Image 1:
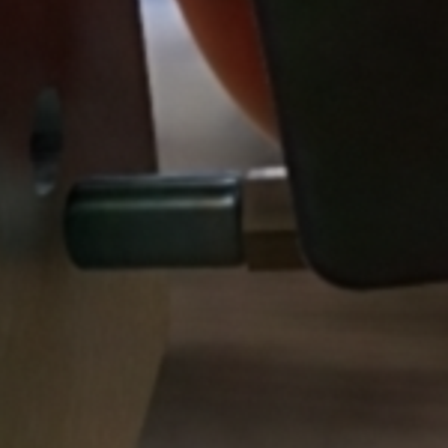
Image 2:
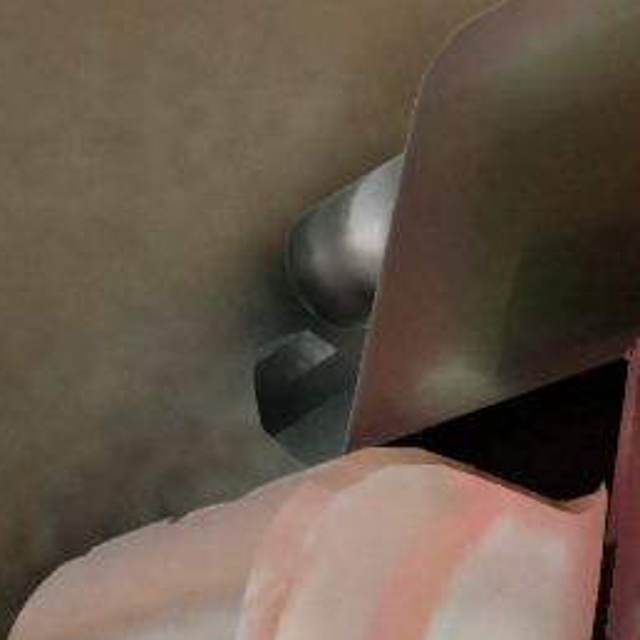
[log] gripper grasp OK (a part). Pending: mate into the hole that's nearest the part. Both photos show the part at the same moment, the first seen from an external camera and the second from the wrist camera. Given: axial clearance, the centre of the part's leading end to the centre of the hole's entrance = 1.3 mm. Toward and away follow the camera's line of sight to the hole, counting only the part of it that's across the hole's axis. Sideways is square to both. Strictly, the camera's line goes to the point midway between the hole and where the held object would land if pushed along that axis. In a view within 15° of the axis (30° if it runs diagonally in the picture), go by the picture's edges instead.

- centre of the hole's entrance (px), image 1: (47, 140)
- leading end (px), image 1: (74, 225)
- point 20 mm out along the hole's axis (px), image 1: (334, 152)
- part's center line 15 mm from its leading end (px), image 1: (278, 218)
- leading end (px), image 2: (332, 272)
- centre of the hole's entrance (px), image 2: (315, 401)
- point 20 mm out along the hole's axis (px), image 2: (584, 226)
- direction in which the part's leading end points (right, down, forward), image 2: [-0.68, 0.38, 0.63]
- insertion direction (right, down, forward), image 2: [-0.68, 0.46, 0.57]
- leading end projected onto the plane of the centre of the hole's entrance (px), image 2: (317, 282)
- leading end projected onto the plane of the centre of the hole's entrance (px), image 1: (57, 223)

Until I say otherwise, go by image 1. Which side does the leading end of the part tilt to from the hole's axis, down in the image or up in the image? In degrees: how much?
down, 5 degrees

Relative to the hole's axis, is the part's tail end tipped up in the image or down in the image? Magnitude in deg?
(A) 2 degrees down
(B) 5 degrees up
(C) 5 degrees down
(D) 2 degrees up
B

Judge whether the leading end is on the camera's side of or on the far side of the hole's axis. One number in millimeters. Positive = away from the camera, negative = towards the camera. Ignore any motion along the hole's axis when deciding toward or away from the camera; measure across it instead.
3.8

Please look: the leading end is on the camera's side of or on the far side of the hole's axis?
far side

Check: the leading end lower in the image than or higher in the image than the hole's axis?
lower

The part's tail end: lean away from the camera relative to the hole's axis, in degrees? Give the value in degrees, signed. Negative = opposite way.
-3

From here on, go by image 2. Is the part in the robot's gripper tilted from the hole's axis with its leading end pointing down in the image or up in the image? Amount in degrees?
up, 4 degrees

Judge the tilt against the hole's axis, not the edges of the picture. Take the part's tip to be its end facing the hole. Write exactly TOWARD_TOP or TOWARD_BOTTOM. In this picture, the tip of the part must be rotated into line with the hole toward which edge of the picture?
TOWARD_BOTTOM
